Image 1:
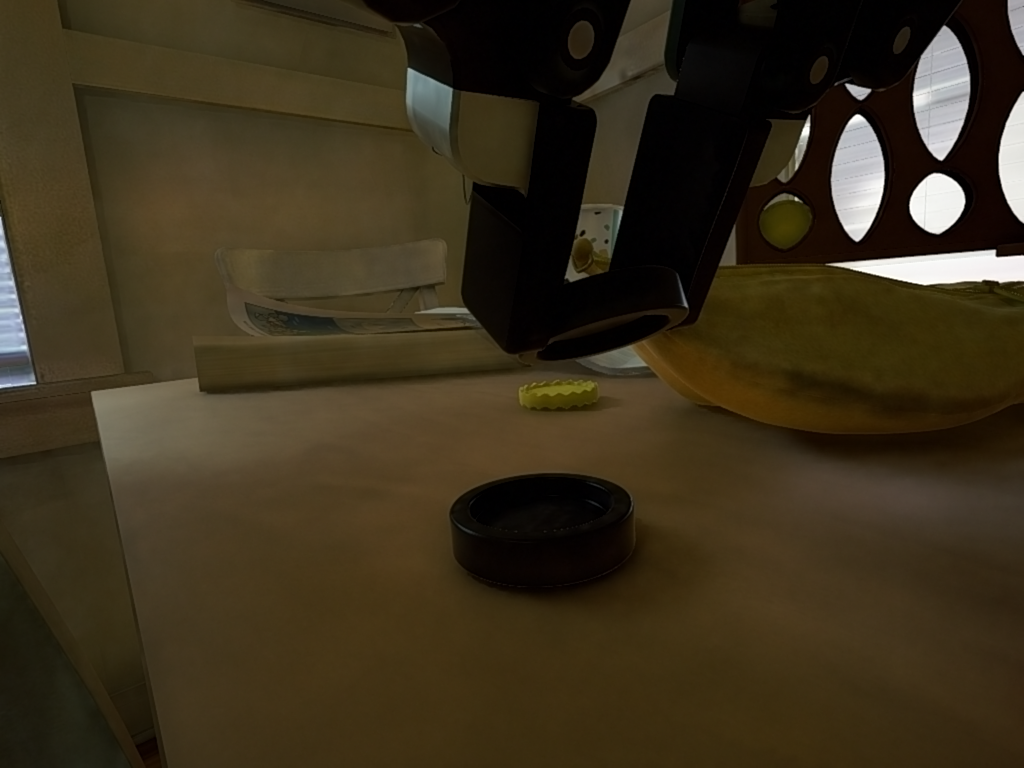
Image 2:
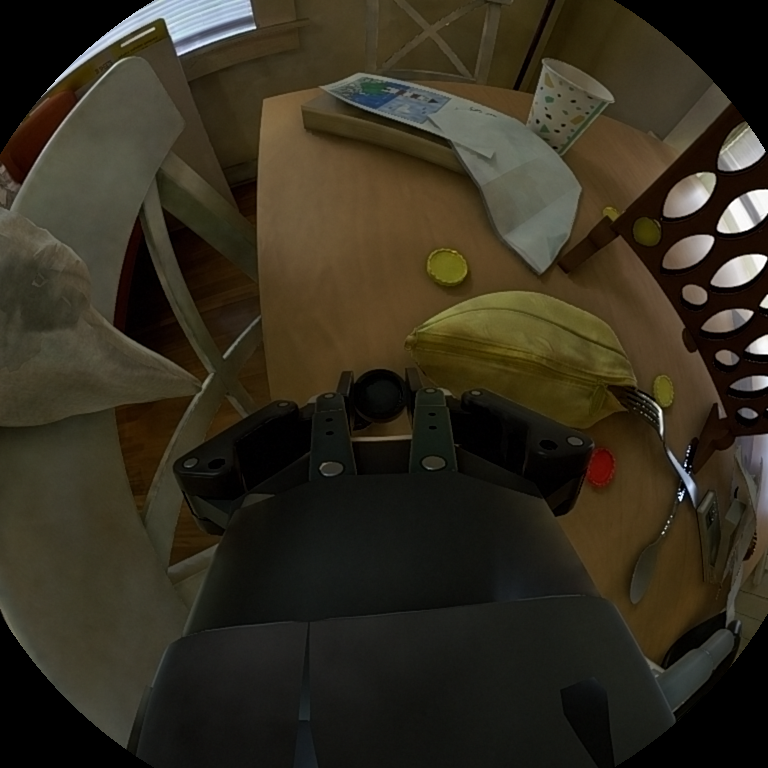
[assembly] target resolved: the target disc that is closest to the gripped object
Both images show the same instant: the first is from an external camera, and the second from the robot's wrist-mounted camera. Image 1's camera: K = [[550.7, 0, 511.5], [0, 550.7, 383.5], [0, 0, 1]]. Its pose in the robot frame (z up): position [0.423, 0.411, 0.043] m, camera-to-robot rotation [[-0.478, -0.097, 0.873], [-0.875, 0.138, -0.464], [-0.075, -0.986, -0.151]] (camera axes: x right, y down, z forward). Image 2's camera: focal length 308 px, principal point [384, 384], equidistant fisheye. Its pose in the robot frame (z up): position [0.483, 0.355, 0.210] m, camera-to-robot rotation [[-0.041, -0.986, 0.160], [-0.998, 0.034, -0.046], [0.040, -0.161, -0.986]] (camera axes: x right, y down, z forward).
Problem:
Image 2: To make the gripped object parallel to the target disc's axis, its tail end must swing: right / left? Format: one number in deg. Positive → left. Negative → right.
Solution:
-1

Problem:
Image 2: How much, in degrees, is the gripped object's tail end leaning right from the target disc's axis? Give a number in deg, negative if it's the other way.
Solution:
-1

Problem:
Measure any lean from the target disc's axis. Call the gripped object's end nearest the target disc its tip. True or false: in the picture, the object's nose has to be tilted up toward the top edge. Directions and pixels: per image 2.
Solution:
True

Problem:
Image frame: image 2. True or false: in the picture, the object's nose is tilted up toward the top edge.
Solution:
False

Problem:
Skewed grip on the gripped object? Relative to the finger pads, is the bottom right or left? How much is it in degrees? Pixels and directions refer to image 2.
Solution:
Left, 2°

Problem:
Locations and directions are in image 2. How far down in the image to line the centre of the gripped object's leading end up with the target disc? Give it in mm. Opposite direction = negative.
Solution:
+2.6
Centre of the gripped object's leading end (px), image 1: [602, 339]
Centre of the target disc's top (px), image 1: [540, 500]
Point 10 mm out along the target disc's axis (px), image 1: [536, 444]
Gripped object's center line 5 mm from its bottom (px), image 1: [595, 313]
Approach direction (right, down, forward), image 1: [0.08, 0.99, 0.15]
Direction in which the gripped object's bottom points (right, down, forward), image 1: [0.24, 0.96, -0.15]
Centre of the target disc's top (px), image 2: [354, 406]
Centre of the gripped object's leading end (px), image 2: [380, 398]
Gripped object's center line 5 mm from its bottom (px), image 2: [380, 394]
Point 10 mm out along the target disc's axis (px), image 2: [353, 405]
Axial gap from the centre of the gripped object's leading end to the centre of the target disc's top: 26.1 mm
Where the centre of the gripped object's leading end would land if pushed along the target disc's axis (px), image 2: [379, 403]
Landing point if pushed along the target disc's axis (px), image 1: [609, 477]

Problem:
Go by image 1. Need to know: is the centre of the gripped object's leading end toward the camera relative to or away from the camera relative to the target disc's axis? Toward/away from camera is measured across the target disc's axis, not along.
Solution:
Away
